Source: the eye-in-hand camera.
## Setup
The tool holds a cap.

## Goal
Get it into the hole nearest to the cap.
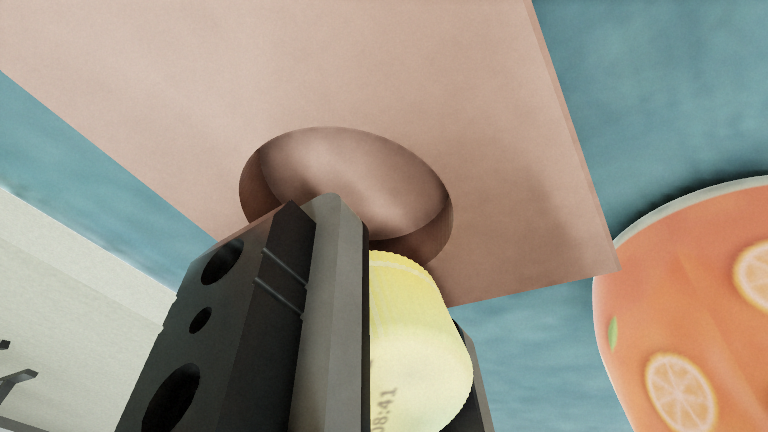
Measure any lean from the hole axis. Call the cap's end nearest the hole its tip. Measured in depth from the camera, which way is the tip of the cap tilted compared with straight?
Away from the camera
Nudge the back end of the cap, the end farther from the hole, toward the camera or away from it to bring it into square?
Away from it
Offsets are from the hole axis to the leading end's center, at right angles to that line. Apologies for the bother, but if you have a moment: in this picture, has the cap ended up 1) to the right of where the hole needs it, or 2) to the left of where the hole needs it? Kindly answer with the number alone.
1
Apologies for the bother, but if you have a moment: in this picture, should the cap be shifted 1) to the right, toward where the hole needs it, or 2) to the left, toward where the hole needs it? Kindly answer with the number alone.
2
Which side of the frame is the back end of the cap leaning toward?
Right
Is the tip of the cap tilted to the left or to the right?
The tip is tilted to the left.
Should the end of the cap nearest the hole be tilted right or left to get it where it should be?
right
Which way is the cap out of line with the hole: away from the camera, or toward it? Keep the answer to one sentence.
It is out of line away from the camera.
